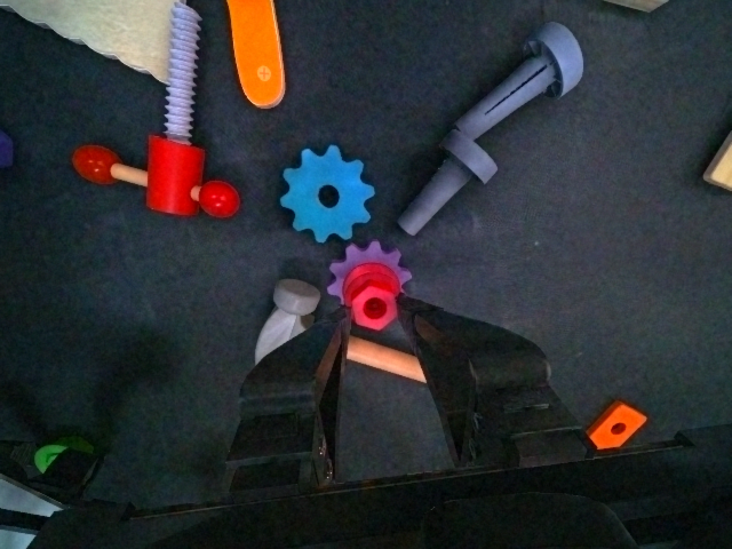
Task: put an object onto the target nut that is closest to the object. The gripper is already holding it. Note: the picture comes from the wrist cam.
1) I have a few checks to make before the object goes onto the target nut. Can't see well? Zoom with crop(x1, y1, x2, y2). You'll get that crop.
crop(280, 250, 410, 380)
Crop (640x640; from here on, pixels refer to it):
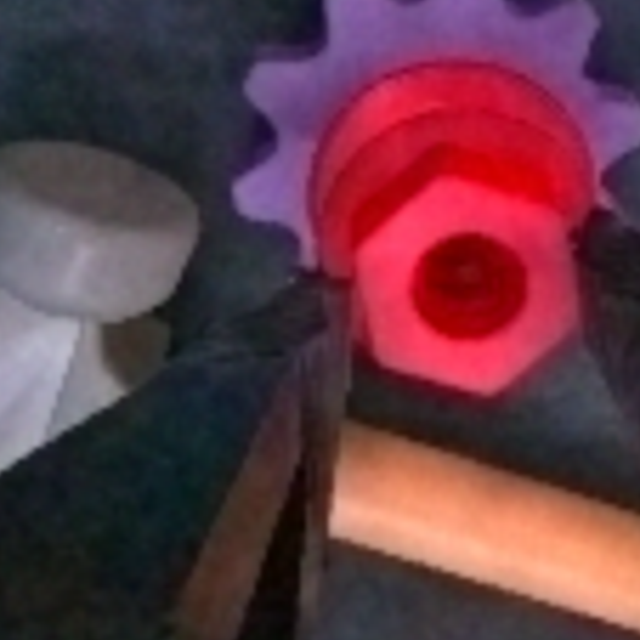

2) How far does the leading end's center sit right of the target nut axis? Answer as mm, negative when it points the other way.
0.1

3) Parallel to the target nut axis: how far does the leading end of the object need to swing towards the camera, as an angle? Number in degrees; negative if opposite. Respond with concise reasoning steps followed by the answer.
Leading end at (460,244)
10 mm back along its center line: (466,277)
If it were straight, that would be at (466,277)
The difference has a component of 0.0 px closer to the camera
At about 8.18 px/mm, that's 0.0 / 8.18 = 0.0 mm
Its tail end leans asin(0.0 / 10) = 0° that way
=> 0

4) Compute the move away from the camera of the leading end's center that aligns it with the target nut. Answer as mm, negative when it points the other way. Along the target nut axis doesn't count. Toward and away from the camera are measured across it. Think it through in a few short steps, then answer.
Leading end at (460,244), target nut at (453,203)
Gap along the axis ≈ 0.1 mm
Pushed straight on, it lands at (460,243)
Its miss has a component of 41.0 px farther from the camera
Scale that way ≈ 7.83 px/mm
Offset = 41.0 / 7.83 = 5.2 mm
=> -5.2
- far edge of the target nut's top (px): (475,335)
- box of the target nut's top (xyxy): [307, 62, 600, 336]
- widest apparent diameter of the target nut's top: 293 px
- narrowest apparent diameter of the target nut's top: 274 px
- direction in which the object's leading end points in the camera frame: [-0.04, -0.29, 0.96]
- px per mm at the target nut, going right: 8.4
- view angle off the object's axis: 22°
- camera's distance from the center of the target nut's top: 16.3 cm
